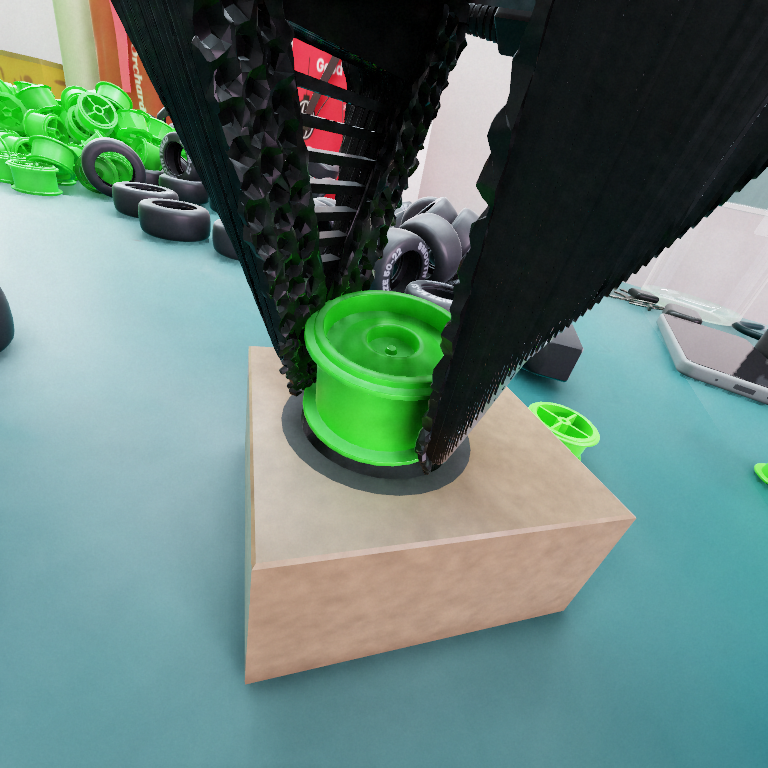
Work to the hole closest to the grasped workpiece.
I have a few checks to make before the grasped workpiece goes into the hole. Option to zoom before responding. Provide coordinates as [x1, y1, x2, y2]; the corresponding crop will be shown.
[200, 270, 470, 540]
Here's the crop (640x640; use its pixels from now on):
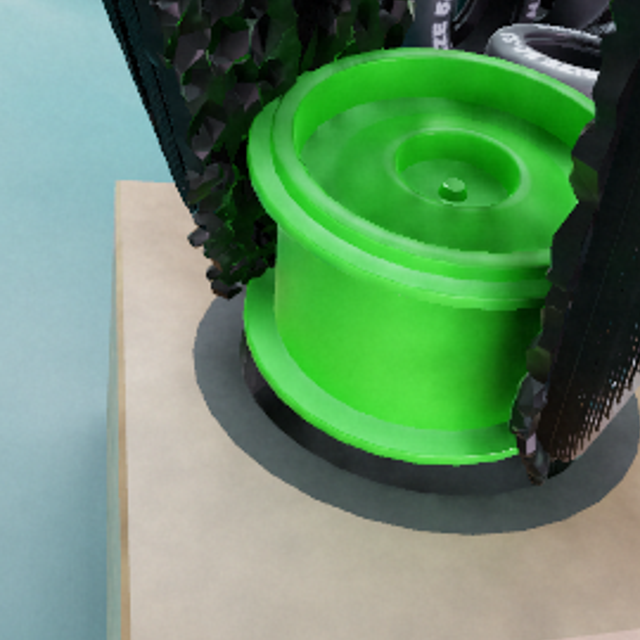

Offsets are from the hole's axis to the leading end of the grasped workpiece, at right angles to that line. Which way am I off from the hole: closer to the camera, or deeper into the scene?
Closer to the camera.

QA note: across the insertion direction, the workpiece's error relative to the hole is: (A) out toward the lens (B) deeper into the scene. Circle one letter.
A

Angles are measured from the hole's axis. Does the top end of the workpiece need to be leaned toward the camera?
No

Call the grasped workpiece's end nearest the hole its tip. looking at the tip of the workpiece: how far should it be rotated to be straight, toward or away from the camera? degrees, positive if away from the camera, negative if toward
-11°

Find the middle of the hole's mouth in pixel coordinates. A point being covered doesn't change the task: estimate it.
[423, 363]

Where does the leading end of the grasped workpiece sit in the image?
[425, 328]

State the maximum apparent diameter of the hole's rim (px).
366 px

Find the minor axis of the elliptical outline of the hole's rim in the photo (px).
216 px

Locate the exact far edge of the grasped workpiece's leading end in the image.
[450, 223]

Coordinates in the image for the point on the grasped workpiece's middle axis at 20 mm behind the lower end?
[459, 159]

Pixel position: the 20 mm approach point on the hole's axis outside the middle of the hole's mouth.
[468, 185]

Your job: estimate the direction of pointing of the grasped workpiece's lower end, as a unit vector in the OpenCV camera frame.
[-0.15, 0.74, 0.65]

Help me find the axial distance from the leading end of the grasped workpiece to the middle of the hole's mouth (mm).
4.5 mm

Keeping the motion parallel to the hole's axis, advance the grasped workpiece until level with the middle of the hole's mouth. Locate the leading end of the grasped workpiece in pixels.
[416, 365]

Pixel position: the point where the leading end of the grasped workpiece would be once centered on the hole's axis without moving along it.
[432, 326]
